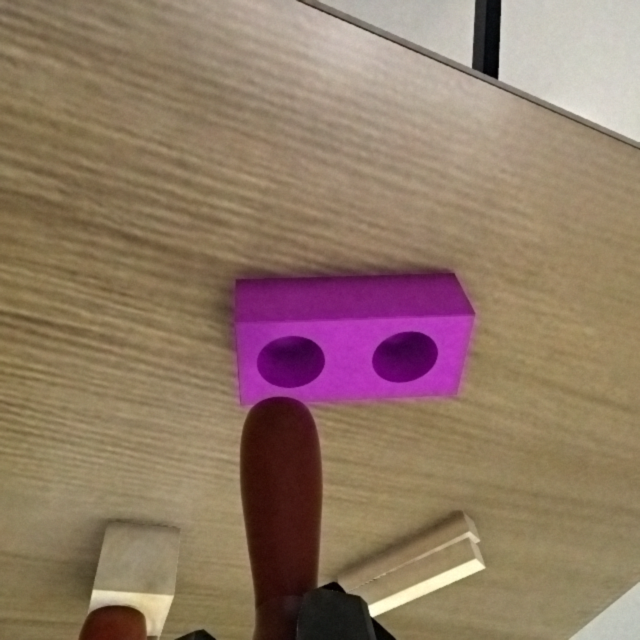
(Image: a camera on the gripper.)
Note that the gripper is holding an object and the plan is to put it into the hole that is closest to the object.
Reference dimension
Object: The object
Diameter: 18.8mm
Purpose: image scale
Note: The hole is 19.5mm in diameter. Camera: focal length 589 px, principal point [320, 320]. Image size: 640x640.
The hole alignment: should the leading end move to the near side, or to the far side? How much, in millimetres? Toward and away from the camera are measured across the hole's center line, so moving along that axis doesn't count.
3.0 mm to the far side
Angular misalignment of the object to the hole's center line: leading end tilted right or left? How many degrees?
1° right
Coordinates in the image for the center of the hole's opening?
[291, 362]
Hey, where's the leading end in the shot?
[279, 419]
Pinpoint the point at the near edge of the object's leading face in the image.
[276, 394]
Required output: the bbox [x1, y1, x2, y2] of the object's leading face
[245, 394, 312, 442]
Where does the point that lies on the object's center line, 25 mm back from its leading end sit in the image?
[282, 502]
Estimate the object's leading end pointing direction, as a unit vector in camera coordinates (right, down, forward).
[-0.09, -0.58, 0.81]
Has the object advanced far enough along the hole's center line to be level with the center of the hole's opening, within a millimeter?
No
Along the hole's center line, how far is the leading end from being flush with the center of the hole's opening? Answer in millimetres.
24.5 mm
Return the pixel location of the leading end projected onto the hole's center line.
[296, 425]
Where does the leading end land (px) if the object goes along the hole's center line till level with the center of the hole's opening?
[275, 356]
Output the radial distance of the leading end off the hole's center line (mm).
5.2
